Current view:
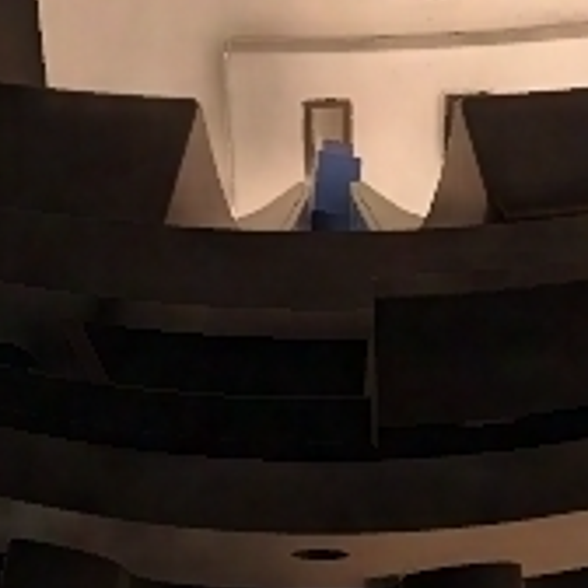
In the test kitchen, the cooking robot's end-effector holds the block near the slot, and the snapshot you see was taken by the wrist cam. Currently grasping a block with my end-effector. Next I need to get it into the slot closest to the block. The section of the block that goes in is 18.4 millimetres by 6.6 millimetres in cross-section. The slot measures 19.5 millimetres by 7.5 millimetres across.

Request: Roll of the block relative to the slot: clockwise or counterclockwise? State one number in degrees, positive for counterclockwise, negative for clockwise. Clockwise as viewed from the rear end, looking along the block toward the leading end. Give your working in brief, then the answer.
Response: Across its leading end, its midline runs from (314, 173) to (342, 178)
Matched to the slot, that would run from (313, 176) to (342, 175)
So it's rolled about 14° clockwise
=> -14

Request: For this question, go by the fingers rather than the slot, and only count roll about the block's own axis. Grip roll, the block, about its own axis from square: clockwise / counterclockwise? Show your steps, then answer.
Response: Across its leading end, its midline runs from (314, 173) to (342, 178)
Square in the fingers, that would run from (313, 175) to (342, 175)
So it's rolled about 13° clockwise
=> clockwise

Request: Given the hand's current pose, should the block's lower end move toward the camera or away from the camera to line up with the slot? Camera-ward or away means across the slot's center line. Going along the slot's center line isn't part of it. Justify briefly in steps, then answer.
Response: Leading end at (328, 175), slot at (328, 141)
Gap along the axis ≈ 20.1 mm
Pushed straight in, it lands at (327, 135)
Its miss has a component of 5.7 px toward the camera
Scale that way ≈ 3.39 px/mm
Offset = 5.7 / 3.39 = 1.7 mm
=> away

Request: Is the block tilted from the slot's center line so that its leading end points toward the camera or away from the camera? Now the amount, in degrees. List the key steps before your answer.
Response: Leading end at (328, 175)
20 mm back along its center line: (329, 218)
If it were straight, that would be at (328, 224)
The difference has a component of 5.3 px toward the camera
At about 3.85 px/mm, that's 5.3 / 3.85 = 1.4 mm
Its rear end leans asin(1.4 / 20) = 4° that way, so its leading end points away from the camera
=> away, 4°
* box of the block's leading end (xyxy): [305, 138, 351, 211]
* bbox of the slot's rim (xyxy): [312, 107, 343, 173]
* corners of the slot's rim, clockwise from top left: (312, 108), (342, 107), (343, 173), (314, 173)
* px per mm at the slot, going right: 4.0
